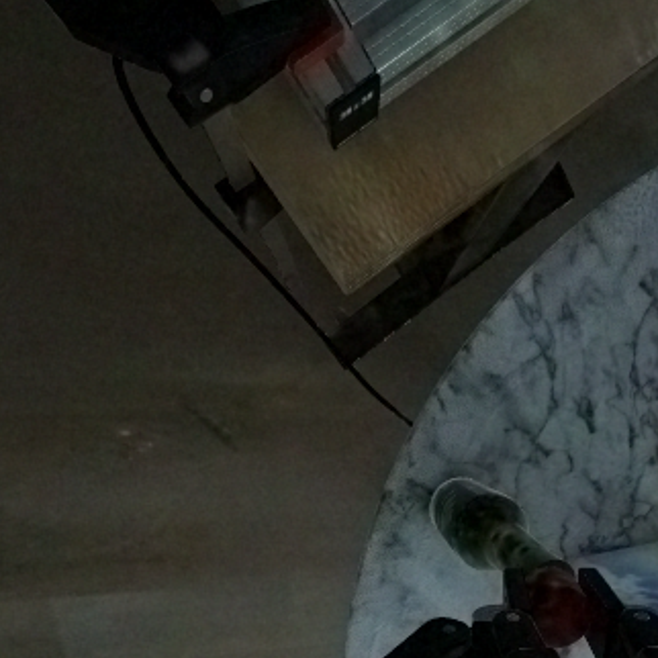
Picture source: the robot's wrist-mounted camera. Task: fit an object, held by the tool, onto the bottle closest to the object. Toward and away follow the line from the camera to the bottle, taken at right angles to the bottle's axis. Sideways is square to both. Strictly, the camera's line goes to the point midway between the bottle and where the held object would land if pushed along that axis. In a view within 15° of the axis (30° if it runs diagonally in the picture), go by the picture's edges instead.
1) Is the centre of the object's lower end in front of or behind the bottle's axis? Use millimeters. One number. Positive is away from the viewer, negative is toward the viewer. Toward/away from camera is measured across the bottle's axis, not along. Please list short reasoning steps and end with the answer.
Leading end at (548, 595), bottle at (552, 583)
Gap along the axis ≈ 11.1 mm
Pushed straight on, it lands at (537, 586)
Its miss has a component of 10.3 px toward the viewer
Scale that way ≈ 2.07 px/mm
Offset = 10.3 / 2.07 = 5.0 mm
=> -5.0
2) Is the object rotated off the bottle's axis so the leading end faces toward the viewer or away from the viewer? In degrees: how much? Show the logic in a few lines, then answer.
Leading end at (548, 595)
10 mm back along its center line: (552, 608)
If it were straight, that would be at (559, 606)
The difference has a component of 3.0 px toward the viewer
At about 2.29 px/mm, that's 3.0 / 2.29 = 1.3 mm
Its rear end leans asin(1.3 / 10) = 7° that way, so its leading end points away from the viewer
=> 7° away
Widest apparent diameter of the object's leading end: 63 px
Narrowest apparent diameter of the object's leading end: 56 px
